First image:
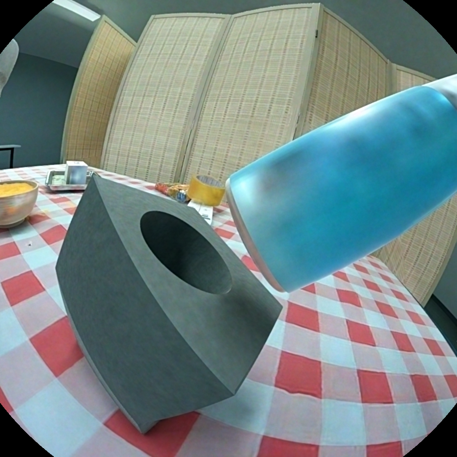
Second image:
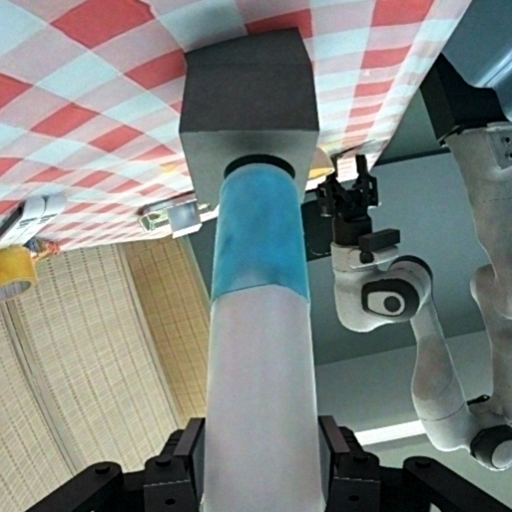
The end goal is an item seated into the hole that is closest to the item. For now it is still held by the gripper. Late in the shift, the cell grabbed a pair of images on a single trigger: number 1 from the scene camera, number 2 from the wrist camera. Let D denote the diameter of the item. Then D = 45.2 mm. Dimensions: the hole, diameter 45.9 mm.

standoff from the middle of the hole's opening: 22 mm
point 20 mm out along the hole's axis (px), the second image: x=259, y=201
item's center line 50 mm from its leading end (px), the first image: x=375, y=172
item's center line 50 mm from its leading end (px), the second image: x=259, y=254

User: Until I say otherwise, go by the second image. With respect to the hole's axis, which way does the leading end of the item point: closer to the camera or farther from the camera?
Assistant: farther

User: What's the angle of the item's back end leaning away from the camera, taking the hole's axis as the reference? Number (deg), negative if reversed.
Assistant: -20

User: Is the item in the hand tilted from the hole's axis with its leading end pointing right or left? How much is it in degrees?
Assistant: 0 deg
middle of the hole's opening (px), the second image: x=259, y=174
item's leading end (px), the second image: x=259, y=191
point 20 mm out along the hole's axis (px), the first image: x=222, y=211

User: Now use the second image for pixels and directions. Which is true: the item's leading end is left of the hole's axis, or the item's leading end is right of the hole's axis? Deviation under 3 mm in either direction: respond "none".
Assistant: none
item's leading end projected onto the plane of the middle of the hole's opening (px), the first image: x=214, y=277
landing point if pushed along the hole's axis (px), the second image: x=258, y=161

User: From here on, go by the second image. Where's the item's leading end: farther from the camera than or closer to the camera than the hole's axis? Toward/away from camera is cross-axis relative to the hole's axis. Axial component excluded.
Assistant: closer

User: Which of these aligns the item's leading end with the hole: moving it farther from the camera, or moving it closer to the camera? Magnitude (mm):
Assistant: farther, 16 mm
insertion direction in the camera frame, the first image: [-0.66, 0.72, 0.21]
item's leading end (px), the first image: x=254, y=236
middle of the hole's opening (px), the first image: x=189, y=248
